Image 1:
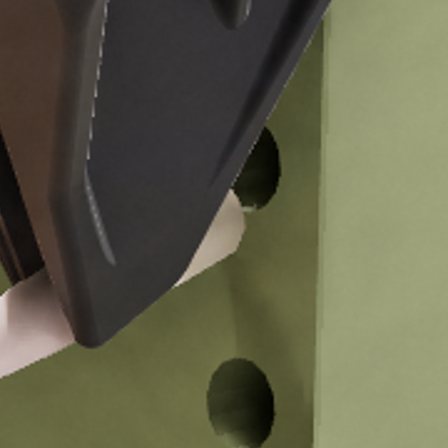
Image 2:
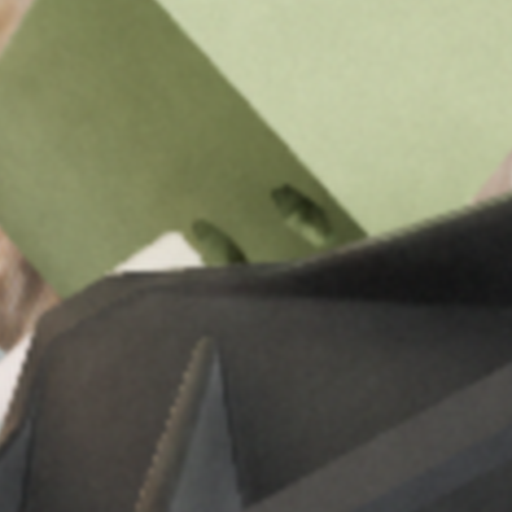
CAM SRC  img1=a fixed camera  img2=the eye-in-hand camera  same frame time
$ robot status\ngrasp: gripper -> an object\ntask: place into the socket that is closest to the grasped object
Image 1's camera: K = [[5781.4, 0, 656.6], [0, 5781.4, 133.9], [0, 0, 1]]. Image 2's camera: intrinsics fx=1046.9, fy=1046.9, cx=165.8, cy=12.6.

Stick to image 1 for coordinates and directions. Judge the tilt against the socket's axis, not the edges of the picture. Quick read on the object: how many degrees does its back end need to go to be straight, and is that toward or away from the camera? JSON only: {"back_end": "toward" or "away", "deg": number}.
{"back_end": "toward", "deg": 14.9}

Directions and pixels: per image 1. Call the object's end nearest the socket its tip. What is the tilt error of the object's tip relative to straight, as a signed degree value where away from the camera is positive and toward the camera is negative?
-14.9°

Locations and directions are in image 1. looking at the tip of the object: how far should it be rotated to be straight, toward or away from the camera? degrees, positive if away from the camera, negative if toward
+14.9°

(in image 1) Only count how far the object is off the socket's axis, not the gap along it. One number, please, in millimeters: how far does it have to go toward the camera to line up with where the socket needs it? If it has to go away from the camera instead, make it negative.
+2.1 mm

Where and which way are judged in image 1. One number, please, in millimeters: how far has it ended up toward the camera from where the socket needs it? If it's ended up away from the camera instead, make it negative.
-2.1 mm

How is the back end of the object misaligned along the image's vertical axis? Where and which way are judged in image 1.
Tilted down

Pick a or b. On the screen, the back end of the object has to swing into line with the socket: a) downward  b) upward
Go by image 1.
b

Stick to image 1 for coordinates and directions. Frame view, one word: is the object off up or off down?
down

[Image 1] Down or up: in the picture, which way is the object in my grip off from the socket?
down

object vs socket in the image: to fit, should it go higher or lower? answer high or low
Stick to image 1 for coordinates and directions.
high
